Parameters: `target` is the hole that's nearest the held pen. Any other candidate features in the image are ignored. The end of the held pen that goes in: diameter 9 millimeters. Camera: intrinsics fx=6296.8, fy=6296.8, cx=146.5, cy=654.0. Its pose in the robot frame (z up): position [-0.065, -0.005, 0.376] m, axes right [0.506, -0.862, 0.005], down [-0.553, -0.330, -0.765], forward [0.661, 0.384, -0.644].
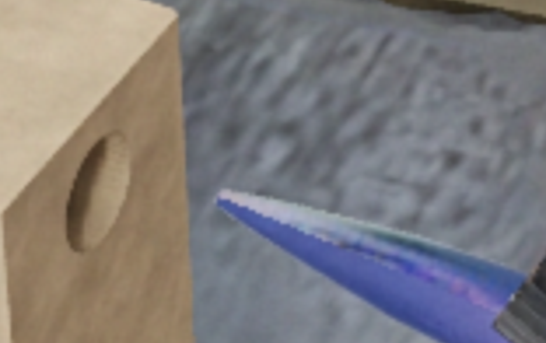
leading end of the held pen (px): (218, 196)
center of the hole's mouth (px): (98, 192)
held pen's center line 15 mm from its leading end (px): (385, 268)
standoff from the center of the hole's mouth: 10.5 mm
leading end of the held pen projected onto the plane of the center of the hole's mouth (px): (104, 157)

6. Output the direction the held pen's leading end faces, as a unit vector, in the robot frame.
[-0.04, 0.99, 0.12]

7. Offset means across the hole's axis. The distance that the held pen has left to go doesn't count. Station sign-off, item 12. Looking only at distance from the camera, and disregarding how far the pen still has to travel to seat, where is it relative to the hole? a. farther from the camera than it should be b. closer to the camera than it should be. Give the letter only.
b

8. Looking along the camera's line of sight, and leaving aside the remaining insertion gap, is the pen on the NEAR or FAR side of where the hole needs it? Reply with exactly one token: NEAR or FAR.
NEAR

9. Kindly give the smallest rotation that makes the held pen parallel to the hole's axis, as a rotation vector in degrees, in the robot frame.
[-7, 0, -3]

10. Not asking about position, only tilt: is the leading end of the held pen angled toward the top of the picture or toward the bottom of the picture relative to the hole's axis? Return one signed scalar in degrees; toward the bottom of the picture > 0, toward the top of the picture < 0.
-4

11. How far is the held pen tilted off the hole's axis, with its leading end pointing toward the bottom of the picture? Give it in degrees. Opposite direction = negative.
-4

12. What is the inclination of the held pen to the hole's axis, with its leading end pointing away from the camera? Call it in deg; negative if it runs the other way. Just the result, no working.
-7

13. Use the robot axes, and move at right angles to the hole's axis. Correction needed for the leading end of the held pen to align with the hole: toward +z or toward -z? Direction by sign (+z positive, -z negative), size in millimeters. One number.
-2.8
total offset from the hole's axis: 3.0 mm
